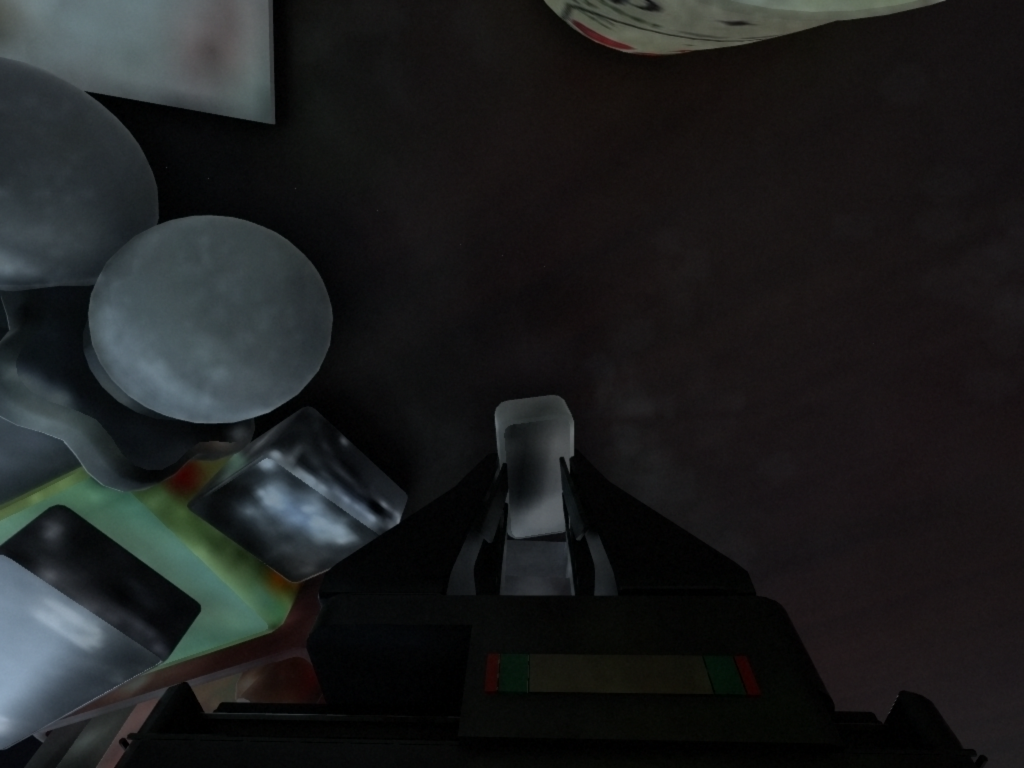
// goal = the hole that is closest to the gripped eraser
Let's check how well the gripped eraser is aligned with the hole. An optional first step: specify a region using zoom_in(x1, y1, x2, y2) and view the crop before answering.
zoom_in(400, 370, 670, 640)
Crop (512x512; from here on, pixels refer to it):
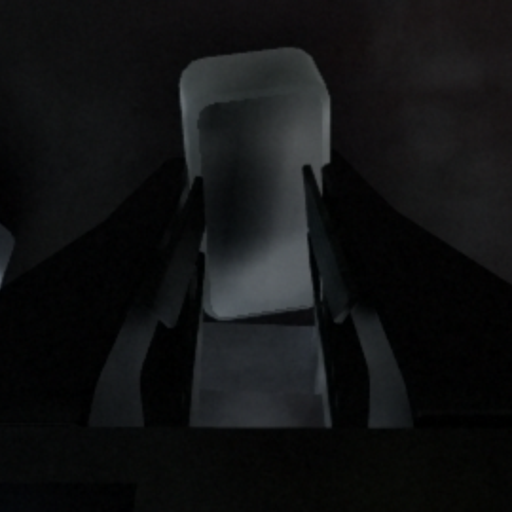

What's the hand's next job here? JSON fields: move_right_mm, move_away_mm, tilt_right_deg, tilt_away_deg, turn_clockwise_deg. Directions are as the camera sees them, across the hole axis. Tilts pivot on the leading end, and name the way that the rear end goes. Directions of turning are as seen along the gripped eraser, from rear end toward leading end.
{"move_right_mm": -0.2, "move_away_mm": 0.1, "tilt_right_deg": 4, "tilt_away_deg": -1, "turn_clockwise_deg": 10}

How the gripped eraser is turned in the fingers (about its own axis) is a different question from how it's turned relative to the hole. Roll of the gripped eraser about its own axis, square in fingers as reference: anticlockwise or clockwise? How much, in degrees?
10° anticlockwise

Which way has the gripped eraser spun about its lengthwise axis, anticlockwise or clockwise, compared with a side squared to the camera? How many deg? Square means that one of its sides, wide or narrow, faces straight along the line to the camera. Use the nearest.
8° anticlockwise
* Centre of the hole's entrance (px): (256, 356)
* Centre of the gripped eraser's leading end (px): (260, 291)
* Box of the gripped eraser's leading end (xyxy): [200, 259, 325, 326]
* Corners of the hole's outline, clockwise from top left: (191, 321), (322, 326), (328, 394), (185, 388)
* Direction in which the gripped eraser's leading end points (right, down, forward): [0.06, 0.90, 0.43]
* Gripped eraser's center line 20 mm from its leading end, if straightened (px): (265, 194)
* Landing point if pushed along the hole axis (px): (257, 357)
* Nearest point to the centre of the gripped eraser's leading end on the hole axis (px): (259, 290)
